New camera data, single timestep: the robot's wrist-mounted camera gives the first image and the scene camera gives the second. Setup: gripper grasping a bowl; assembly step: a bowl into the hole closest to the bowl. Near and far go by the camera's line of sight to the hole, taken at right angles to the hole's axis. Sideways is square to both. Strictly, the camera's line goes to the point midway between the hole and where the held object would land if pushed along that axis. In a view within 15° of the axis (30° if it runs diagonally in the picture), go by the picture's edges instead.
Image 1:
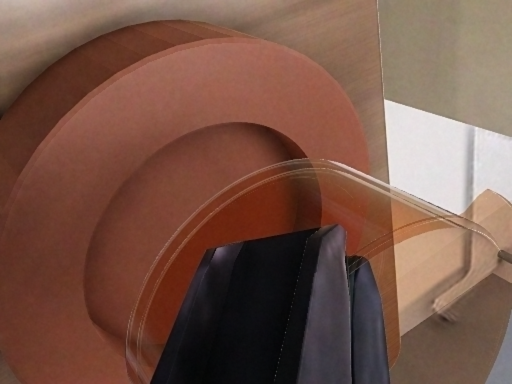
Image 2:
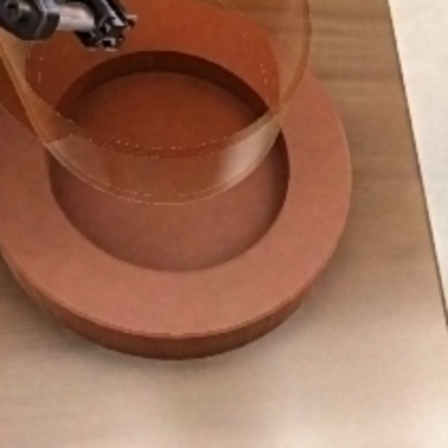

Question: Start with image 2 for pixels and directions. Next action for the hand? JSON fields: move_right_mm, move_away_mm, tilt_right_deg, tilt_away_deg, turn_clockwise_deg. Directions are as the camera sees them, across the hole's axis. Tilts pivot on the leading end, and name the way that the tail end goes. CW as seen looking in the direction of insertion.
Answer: {"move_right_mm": 4.2, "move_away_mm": -6.4, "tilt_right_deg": 0, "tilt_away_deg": 1, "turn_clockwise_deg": 0}
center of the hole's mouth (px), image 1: (217, 252)
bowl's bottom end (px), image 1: (269, 301)
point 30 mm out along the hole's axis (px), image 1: (273, 303)
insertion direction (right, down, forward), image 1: [-0.56, -0.37, 0.74]
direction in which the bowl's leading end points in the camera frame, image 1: [-0.56, -0.39, 0.73]
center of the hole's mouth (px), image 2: (171, 158)
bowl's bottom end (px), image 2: (157, 86)
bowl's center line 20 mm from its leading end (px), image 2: (156, 49)
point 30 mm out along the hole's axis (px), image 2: (171, 114)
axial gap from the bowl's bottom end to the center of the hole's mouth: 0.0347 m
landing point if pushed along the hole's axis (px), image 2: (158, 141)
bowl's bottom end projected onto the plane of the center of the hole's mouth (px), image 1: (202, 241)

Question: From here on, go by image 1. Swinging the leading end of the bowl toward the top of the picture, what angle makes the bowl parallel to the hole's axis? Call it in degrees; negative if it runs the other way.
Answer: -0.7
